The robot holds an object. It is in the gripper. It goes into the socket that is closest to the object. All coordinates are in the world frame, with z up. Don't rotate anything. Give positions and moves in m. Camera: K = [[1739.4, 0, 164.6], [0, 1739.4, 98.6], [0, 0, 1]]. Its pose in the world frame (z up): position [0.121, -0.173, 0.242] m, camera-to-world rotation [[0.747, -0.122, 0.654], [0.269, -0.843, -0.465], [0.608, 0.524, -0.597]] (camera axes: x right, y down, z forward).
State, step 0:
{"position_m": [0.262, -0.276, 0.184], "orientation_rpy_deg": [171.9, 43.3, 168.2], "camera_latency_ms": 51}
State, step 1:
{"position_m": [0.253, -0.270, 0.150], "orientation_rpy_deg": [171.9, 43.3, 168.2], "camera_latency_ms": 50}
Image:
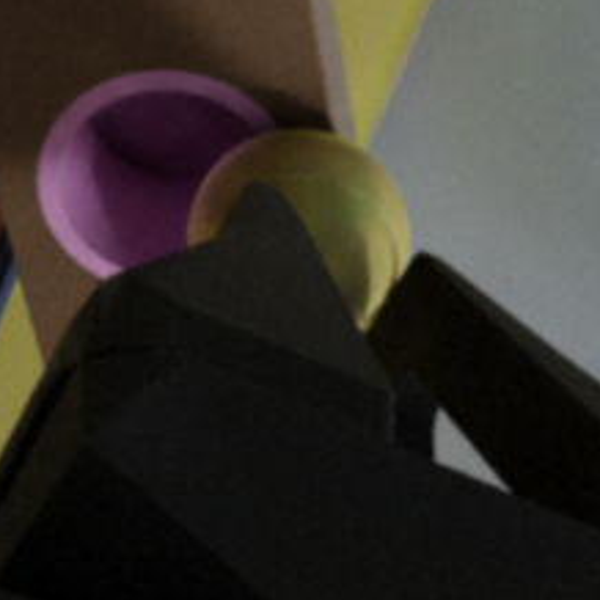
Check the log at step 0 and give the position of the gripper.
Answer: [0.262, -0.276, 0.184]

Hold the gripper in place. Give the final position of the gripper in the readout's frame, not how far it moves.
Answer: [0.253, -0.270, 0.150]

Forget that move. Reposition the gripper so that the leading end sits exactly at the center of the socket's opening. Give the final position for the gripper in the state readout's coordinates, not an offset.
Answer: [0.244, -0.273, 0.137]
